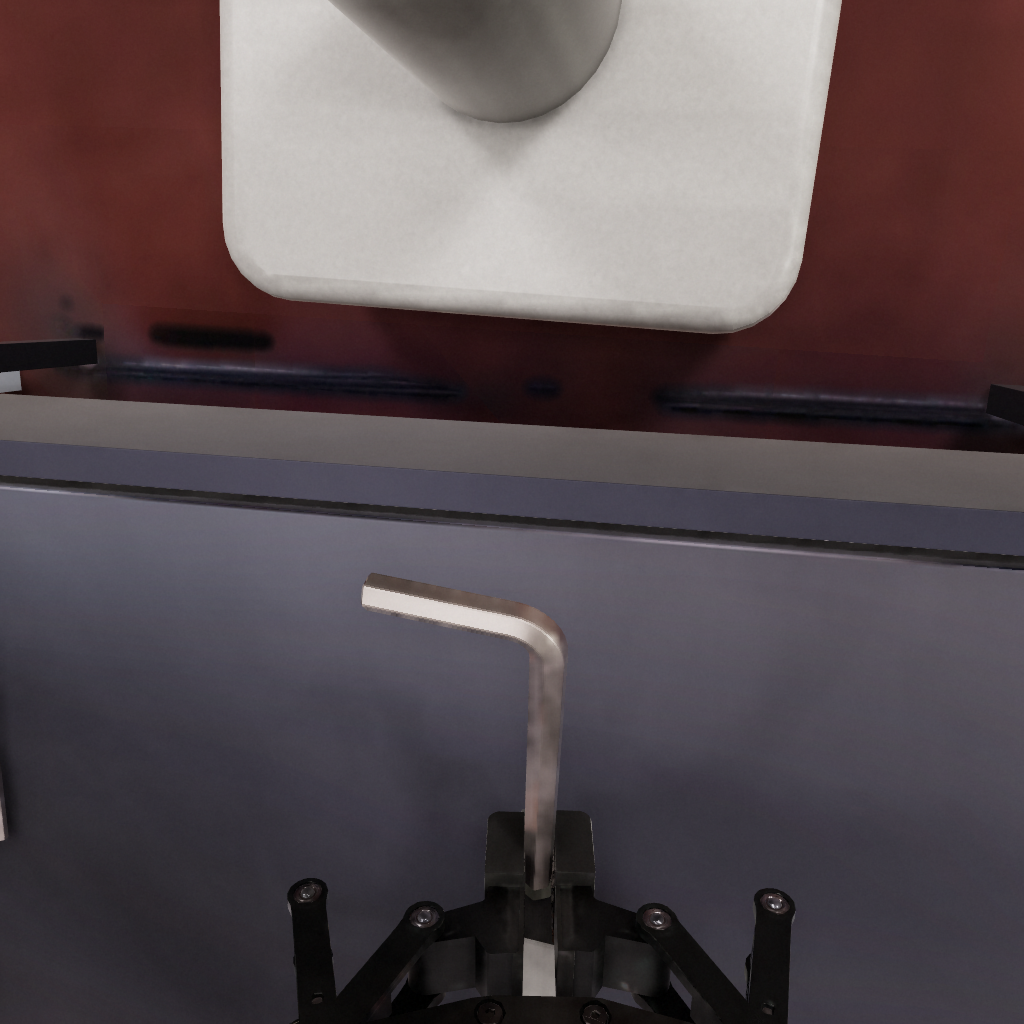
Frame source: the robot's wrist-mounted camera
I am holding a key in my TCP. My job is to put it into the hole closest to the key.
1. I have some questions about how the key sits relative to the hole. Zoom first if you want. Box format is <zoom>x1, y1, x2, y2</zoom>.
<zoom>390, 750, 620, 980</zoom>
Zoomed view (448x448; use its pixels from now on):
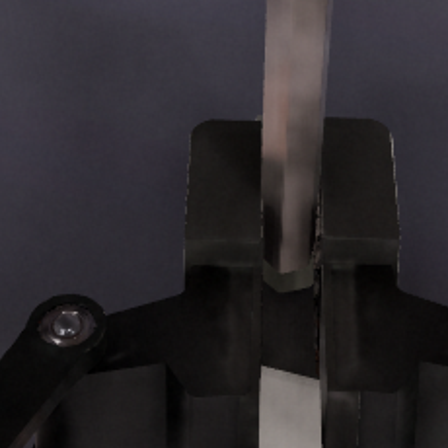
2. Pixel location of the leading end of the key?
x=287, y=247
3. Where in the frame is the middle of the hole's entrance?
x=287, y=265
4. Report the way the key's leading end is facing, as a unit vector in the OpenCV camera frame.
[-0.01, 0.77, 0.64]
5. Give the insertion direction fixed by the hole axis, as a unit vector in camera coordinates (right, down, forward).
[-0.01, 0.90, 0.44]
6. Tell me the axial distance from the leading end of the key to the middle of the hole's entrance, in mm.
9 mm
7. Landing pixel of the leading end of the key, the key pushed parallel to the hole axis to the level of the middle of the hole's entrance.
x=285, y=307
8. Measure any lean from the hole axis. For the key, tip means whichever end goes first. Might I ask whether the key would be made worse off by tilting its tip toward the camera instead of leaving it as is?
No
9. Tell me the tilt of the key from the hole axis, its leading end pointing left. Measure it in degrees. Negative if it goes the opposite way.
1
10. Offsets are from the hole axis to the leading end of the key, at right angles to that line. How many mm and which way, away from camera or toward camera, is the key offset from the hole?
5 mm toward the camera.
